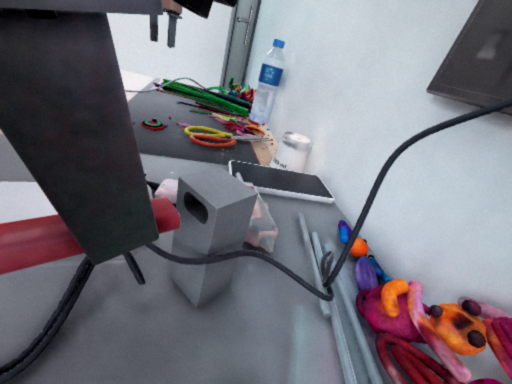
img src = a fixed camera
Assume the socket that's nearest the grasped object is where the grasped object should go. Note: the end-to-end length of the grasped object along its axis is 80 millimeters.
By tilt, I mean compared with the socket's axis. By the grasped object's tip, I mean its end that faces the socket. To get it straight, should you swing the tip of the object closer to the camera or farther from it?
farther

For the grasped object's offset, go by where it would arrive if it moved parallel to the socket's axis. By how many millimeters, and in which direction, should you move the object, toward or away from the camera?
5.2 mm away from the camera

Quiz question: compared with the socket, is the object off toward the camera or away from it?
Toward it
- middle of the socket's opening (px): (195, 207)
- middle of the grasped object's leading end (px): (172, 212)
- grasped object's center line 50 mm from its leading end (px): (49, 237)
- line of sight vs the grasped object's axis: 70.2°
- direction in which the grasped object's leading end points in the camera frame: [0.76, -0.15, 0.64]
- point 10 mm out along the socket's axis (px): (180, 212)
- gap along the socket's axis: 1.68 cm
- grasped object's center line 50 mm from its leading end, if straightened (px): (53, 251)
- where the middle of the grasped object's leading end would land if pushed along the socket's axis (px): (199, 203)
